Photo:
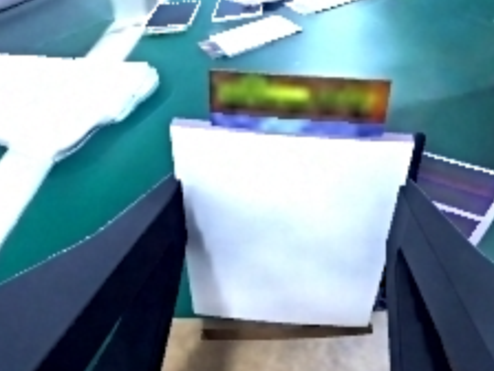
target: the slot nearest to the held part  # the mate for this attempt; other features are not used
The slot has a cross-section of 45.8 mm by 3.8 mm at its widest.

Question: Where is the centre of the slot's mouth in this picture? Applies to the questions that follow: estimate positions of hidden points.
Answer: [285, 333]

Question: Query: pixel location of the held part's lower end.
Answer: [280, 318]

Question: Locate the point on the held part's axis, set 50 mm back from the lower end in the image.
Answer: [290, 185]

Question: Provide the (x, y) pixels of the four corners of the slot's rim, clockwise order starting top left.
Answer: [202, 329], [372, 322], [372, 334], [200, 339]

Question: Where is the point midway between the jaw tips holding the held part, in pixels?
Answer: [288, 198]

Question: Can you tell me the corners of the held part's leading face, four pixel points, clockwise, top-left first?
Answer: [195, 305], [366, 319], [367, 327], [194, 313]

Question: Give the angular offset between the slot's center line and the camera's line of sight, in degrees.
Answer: 37 degrees

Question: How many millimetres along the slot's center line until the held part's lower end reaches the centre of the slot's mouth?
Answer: 6.5 mm

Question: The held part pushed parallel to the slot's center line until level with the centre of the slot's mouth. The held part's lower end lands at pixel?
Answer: [284, 332]

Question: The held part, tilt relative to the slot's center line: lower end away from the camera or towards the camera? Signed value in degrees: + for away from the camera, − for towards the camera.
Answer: 9

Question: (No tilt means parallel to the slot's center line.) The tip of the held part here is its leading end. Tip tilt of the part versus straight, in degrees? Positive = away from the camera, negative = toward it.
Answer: +9°

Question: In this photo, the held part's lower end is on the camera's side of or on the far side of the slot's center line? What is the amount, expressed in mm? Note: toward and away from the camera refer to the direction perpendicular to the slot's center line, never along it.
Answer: far side, 0.4 mm

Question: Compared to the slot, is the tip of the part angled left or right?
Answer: Left.

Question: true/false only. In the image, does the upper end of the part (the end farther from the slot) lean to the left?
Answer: false
